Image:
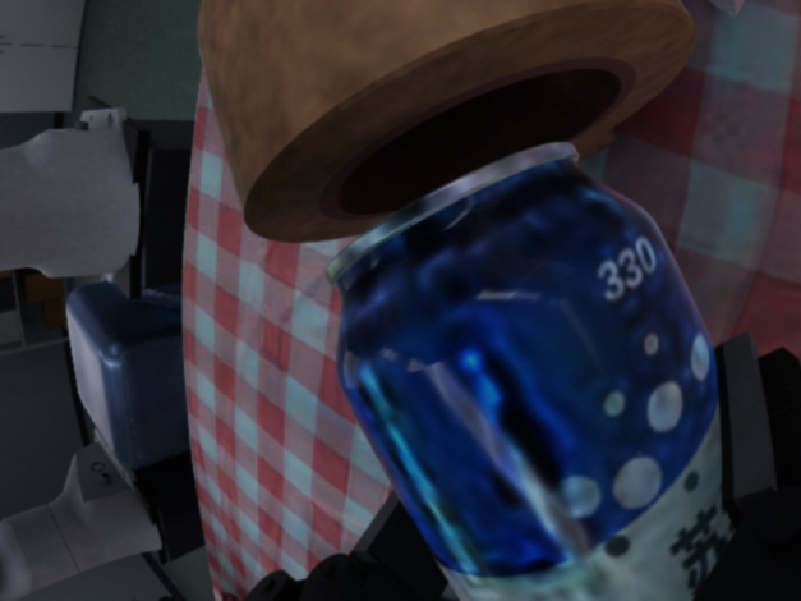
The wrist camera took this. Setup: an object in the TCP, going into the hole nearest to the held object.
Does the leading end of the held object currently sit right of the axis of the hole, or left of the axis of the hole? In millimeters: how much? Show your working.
Leading end at (451, 214), hole at (482, 151)
Gap along the axis ≈ 12.2 mm
Pushed straight in, it lands at (427, 158)
Its miss has a component of 52.8 px left
Scale that way ≈ 4.71 px/mm
Offset = 52.8 / 4.71 = 11.2 mm
Answer: Left, 11.2 mm
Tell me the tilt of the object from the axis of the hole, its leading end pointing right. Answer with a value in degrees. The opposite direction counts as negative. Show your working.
Leading end at (451, 214)
50 mm back along its center line: (564, 438)
If it were straight, that would be at (543, 447)
The difference has a component of 22.7 px right
At about 5.07 px/mm, that's 22.7 / 5.07 = 4.5 mm
Its rear end leans asin(4.5 / 50) = 5° that way, so its leading end points left
Answer: -5
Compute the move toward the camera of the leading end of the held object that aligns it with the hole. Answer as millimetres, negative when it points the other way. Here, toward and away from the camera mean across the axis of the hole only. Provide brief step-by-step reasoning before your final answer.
Leading end at (451, 214), hole at (482, 151)
Gap along the axis ≈ 12.2 mm
Pushed straight in, it lands at (427, 158)
Its miss has a component of 15.8 px toward the camera
Scale that way ≈ 1.23 px/mm
Offset = 15.8 / 1.23 = 12.8 mm
Answer: -12.8
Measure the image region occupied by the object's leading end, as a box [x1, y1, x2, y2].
[324, 140, 571, 276]
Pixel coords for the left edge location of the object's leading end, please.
(333, 276)
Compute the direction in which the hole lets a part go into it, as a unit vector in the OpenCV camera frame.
[-0.37, -0.92, 0.15]
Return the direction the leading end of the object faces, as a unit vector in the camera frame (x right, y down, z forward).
[-0.45, -0.88, 0.15]
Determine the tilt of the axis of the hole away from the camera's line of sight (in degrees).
76 deg
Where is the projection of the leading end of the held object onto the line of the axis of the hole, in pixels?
(504, 201)
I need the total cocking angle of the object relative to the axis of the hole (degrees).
5 deg
